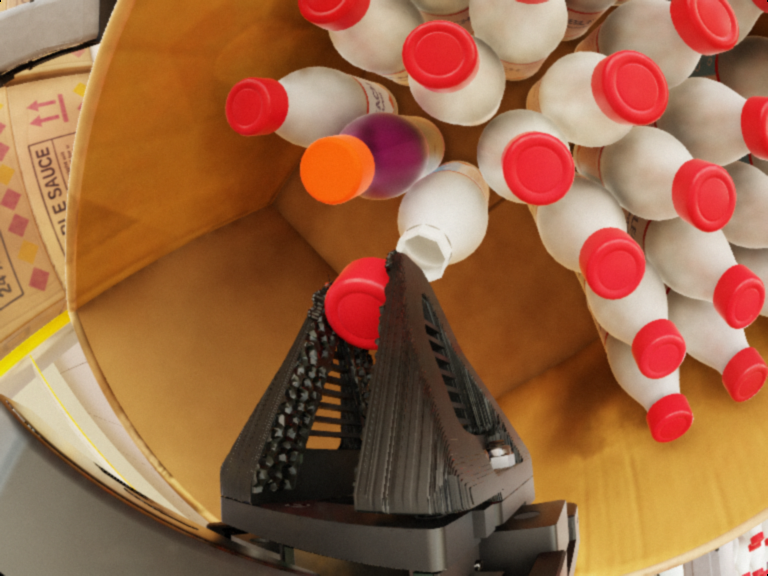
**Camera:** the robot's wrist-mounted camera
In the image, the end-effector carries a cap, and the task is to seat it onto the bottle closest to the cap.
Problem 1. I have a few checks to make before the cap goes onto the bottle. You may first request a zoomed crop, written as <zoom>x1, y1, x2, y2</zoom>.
<zoom>310, 160, 510, 360</zoom>
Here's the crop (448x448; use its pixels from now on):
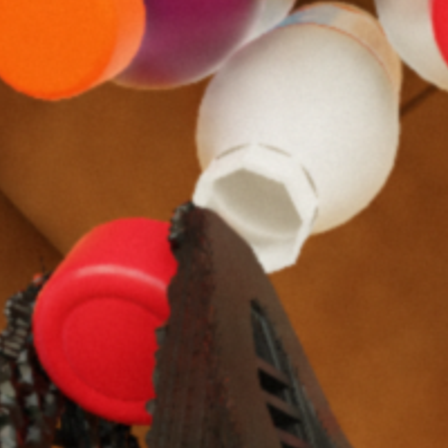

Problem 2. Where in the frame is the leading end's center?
(148, 302)

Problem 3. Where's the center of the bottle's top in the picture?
(247, 221)

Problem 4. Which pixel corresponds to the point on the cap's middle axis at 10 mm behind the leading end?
(128, 337)

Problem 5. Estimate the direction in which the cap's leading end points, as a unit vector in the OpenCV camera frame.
[0.28, -0.49, 0.83]

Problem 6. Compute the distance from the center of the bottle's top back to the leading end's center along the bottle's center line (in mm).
30.1 mm

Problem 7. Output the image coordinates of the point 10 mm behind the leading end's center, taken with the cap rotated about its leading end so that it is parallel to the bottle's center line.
(126, 334)

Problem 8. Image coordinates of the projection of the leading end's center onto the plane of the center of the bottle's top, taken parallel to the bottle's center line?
(199, 229)

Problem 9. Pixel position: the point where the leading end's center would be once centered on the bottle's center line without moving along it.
(205, 294)

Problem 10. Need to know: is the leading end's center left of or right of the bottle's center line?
left

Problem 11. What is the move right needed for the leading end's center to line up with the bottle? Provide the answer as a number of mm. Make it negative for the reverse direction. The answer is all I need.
9.3

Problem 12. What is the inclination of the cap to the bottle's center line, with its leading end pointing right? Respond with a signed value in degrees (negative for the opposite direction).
-1.7

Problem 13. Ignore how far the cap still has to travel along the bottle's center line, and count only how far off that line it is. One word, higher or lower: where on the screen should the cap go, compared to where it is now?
higher

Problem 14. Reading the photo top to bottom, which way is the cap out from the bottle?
Toward the bottom
